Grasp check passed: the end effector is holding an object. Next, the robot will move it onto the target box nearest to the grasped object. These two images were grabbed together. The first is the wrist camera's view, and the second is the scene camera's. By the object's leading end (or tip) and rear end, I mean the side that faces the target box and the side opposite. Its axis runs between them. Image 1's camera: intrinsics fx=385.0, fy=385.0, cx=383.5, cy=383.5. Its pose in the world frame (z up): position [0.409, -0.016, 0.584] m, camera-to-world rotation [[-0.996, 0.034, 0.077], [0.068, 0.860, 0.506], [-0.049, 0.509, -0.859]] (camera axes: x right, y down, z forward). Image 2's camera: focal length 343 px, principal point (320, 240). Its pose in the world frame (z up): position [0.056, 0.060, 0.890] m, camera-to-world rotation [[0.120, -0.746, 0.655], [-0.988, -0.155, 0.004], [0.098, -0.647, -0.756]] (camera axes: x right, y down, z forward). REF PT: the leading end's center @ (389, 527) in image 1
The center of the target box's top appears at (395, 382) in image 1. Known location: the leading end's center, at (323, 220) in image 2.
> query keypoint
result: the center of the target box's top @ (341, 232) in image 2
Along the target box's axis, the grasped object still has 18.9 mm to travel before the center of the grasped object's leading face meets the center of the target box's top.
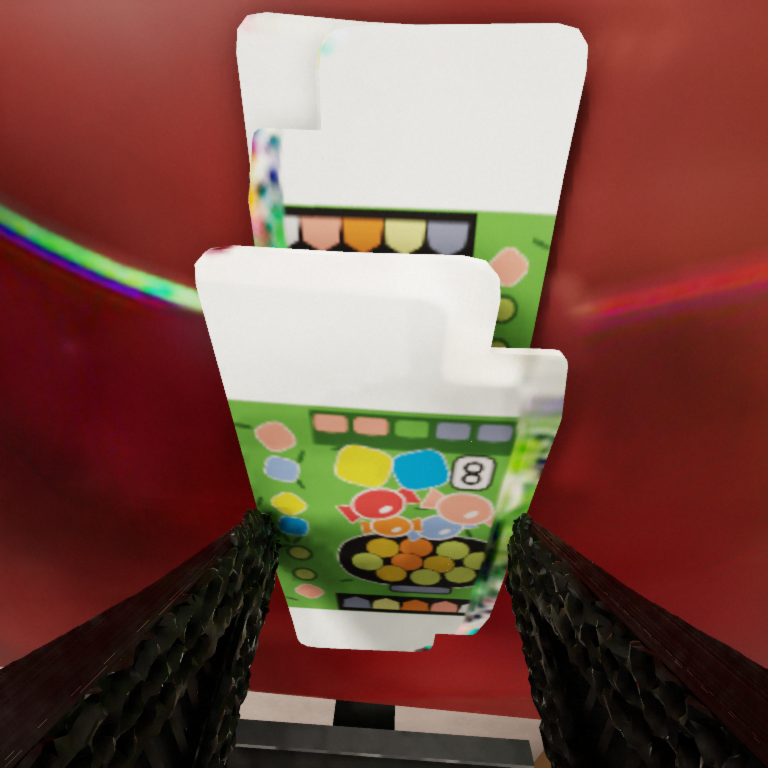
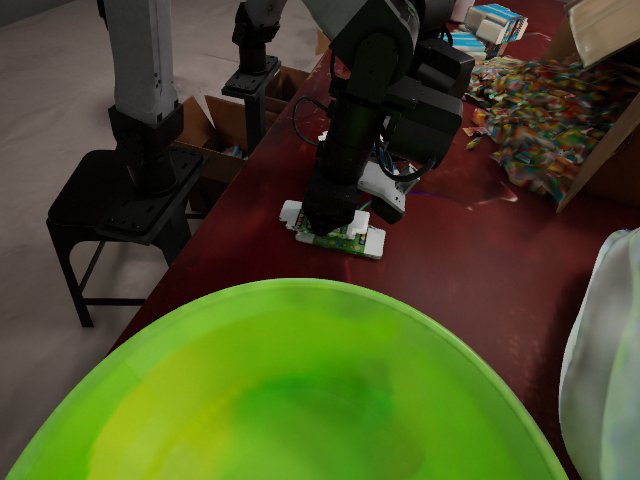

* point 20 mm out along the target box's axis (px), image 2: (343, 223)
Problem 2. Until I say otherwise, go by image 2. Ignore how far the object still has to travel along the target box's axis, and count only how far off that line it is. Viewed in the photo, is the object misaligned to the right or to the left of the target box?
Left
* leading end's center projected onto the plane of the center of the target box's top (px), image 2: (322, 228)
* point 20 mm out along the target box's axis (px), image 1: (392, 432)
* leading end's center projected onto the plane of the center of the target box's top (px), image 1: (391, 472)
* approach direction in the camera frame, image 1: [0.05, -0.51, 0.86]
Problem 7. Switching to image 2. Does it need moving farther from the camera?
No.
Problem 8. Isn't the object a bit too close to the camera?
No
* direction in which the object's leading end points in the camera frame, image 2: [-0.02, 0.65, 0.76]
